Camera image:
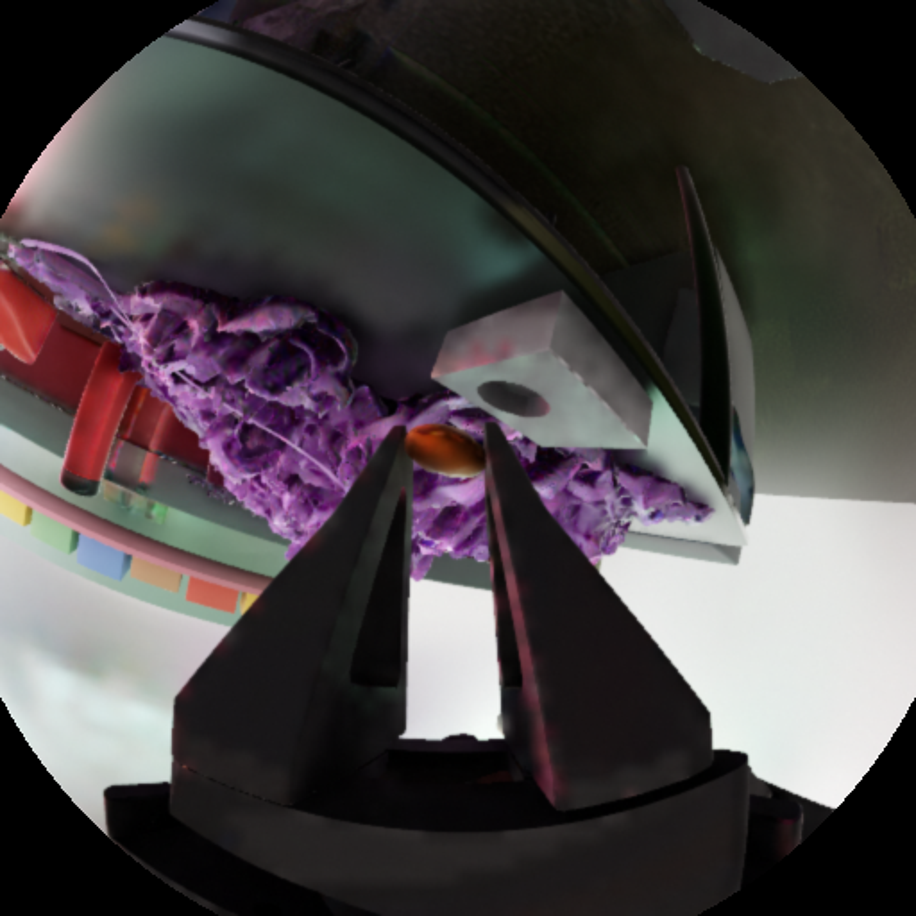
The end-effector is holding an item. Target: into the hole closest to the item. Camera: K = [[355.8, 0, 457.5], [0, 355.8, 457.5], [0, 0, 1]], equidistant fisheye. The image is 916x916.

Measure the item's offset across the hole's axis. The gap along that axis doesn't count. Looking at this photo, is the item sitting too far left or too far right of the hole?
It's sitting too far left.
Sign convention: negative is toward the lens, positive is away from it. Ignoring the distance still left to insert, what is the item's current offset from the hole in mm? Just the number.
-12.5
